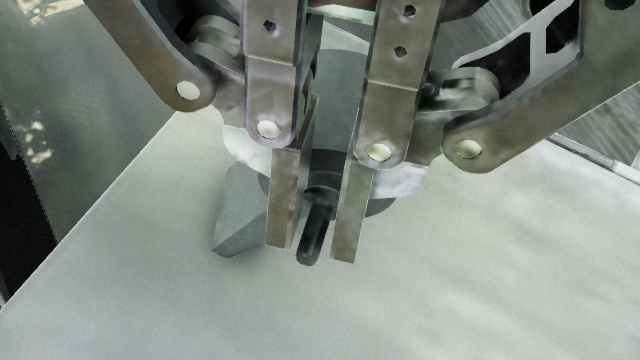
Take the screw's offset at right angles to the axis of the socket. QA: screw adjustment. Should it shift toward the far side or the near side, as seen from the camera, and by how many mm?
Far side, 11 mm

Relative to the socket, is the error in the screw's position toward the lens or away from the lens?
Toward the lens

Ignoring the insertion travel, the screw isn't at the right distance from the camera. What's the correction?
Move it farther from the camera.

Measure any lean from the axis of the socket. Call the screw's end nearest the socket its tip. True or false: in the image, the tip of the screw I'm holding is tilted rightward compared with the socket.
True

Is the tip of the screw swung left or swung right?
It's swung right.
